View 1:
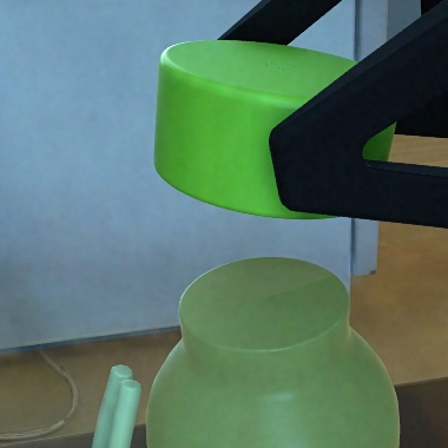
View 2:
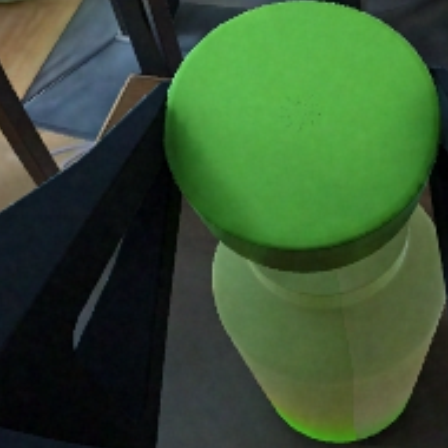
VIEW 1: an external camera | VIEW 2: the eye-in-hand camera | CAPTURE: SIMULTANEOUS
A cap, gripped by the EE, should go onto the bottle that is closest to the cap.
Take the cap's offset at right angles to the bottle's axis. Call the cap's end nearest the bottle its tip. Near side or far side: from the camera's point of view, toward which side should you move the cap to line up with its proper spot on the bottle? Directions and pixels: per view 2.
Far side
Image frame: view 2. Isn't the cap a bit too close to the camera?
Yes
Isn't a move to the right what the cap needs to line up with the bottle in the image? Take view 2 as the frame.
Yes
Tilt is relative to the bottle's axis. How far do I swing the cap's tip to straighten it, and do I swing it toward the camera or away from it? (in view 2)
12°, toward the camera
